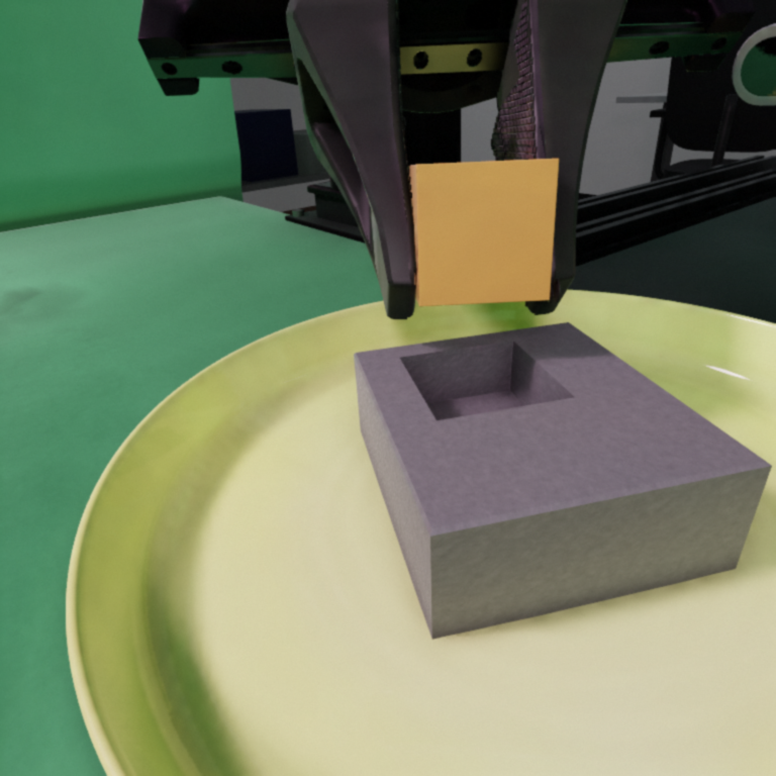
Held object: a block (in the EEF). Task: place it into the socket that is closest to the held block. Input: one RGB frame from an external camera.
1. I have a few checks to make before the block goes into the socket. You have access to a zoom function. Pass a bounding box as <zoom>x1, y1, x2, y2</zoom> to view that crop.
<zoom>300, 80, 700, 480</zoom>
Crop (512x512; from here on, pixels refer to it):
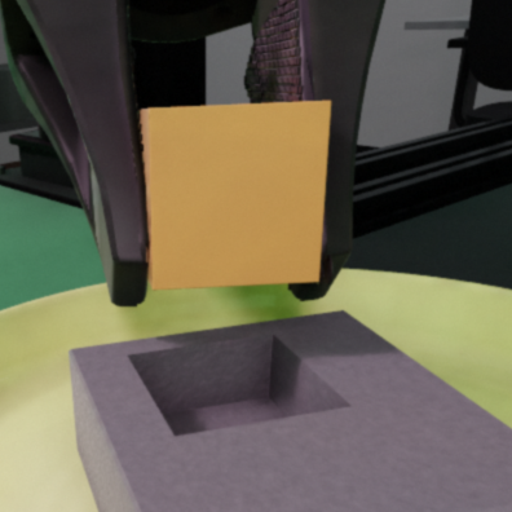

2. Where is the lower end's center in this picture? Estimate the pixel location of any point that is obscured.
(220, 269)

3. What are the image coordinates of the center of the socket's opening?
(230, 378)

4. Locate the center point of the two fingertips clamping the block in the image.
(224, 262)

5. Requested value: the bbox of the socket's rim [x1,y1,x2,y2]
[127, 333, 351, 436]

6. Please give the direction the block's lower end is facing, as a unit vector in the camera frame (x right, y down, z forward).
[0.04, 0.93, 0.36]

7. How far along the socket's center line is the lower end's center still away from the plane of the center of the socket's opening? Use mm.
14.3 mm

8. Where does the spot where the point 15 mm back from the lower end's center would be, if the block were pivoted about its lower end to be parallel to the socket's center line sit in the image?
(222, 191)

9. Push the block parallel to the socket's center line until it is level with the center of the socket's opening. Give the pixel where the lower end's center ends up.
(218, 336)

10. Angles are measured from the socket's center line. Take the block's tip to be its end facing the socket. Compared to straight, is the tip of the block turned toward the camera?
Yes

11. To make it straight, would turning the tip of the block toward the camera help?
No

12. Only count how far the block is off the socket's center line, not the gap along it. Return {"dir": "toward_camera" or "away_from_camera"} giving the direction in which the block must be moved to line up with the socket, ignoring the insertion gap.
{"dir": "toward_camera"}

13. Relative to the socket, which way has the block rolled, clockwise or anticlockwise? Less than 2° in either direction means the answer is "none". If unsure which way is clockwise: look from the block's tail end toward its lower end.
Clockwise

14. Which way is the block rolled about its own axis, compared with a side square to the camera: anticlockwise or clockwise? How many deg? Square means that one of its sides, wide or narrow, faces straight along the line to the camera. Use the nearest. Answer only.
Anticlockwise, 10.9°
